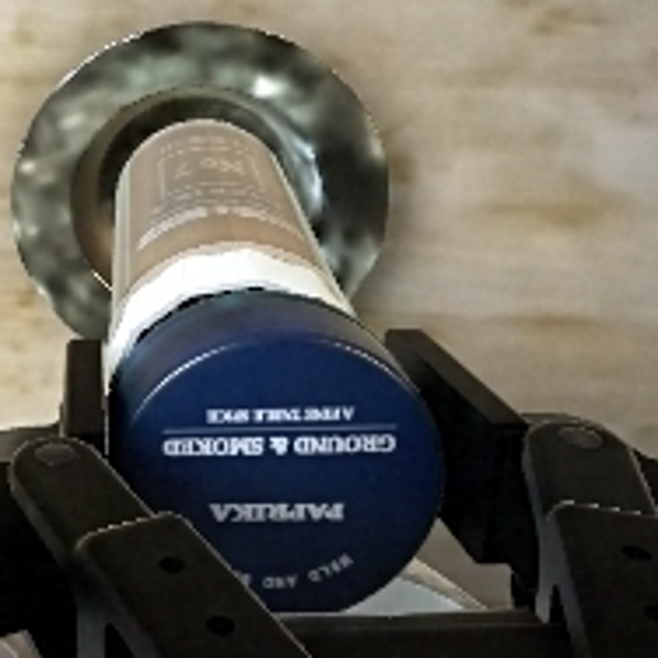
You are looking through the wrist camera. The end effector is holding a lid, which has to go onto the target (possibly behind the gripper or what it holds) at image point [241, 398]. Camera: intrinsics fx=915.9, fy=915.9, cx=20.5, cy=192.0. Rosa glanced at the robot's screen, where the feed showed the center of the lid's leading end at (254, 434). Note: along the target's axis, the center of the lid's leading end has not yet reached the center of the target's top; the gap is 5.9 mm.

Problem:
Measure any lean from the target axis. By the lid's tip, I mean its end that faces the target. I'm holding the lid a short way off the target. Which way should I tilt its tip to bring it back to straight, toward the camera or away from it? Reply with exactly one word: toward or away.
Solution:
toward
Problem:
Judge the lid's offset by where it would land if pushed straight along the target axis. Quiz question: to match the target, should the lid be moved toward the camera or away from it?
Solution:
Toward it
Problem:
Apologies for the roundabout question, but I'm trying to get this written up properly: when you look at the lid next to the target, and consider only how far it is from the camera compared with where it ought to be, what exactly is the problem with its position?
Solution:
It's too far from the camera
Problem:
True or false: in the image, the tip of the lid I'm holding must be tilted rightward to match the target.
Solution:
True
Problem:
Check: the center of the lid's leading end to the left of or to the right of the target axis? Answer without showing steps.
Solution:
right
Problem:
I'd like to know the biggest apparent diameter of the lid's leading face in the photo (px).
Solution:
312 px
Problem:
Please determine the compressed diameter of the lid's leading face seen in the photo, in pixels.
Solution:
275 px
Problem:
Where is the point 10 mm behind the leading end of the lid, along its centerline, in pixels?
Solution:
(268, 466)
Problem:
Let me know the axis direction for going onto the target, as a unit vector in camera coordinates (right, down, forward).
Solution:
[0.10, -0.33, 0.94]
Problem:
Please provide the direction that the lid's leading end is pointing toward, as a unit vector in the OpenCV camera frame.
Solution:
[0.04, -0.26, 0.97]
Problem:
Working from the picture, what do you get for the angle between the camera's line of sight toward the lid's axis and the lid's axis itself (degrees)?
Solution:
32°
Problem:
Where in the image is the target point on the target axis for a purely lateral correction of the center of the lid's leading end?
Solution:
(245, 417)
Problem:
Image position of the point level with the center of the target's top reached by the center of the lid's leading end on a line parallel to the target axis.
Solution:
(250, 414)
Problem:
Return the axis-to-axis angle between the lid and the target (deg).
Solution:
6°
